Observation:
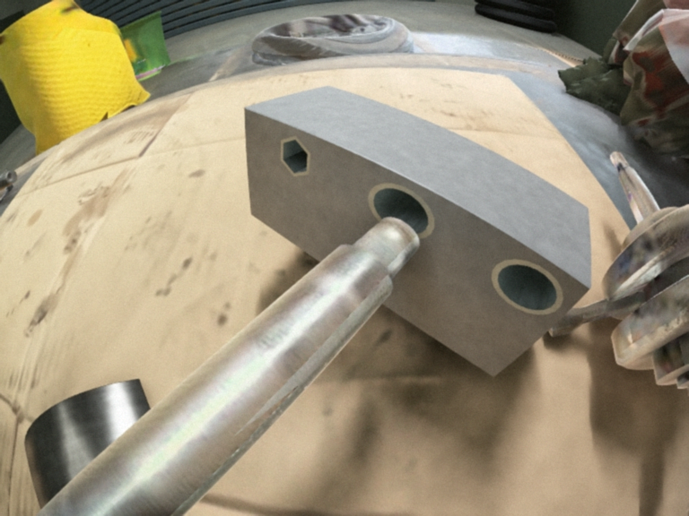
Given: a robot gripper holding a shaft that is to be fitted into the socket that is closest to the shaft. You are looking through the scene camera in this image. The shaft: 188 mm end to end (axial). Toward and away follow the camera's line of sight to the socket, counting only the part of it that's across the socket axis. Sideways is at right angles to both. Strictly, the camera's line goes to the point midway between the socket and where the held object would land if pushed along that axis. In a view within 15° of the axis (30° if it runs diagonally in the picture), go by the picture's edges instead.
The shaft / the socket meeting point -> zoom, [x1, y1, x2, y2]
[210, 120, 480, 390]
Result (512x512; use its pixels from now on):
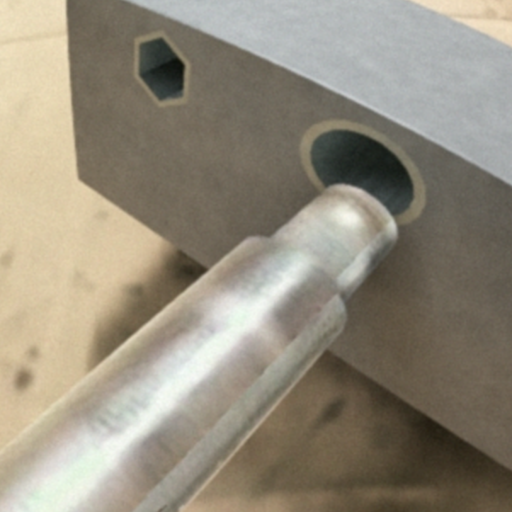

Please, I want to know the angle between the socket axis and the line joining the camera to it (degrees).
40 deg

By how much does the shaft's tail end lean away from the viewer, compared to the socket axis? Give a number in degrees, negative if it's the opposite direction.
+2

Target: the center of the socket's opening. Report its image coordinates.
(360, 173)

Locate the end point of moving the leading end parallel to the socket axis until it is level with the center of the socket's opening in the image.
(379, 197)

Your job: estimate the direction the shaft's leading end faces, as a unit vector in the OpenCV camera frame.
[0.61, -0.55, 0.57]

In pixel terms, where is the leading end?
(359, 216)

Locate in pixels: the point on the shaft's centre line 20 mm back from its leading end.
(272, 302)

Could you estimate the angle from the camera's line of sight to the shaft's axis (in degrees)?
45 deg
